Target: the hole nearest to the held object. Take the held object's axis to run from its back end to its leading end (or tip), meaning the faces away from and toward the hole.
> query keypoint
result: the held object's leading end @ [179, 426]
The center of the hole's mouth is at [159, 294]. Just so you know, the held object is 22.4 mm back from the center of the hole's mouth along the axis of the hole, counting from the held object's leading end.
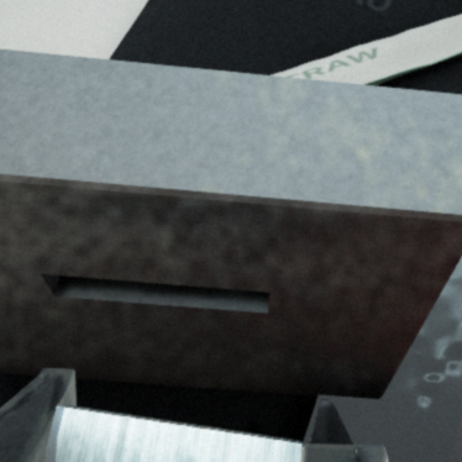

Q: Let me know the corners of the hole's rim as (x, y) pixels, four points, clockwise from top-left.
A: [40, 273], [269, 292], [268, 313], [54, 296]

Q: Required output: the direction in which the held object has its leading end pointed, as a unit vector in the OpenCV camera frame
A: [0.05, -0.81, 0.59]

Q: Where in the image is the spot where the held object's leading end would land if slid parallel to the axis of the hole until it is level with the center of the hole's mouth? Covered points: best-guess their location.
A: [207, 251]

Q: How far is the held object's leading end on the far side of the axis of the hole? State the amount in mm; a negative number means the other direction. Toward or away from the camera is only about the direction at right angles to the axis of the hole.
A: -21

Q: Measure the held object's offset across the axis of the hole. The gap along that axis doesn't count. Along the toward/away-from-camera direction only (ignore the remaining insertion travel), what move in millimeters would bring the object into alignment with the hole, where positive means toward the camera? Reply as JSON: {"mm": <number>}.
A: {"mm": -21}

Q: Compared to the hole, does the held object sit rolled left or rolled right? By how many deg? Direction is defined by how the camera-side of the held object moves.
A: 17° right

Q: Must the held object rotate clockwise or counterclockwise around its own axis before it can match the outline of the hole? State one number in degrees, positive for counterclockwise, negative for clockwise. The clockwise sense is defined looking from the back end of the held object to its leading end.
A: 17

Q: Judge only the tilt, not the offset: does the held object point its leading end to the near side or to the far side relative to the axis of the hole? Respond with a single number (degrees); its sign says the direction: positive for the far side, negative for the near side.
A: 2
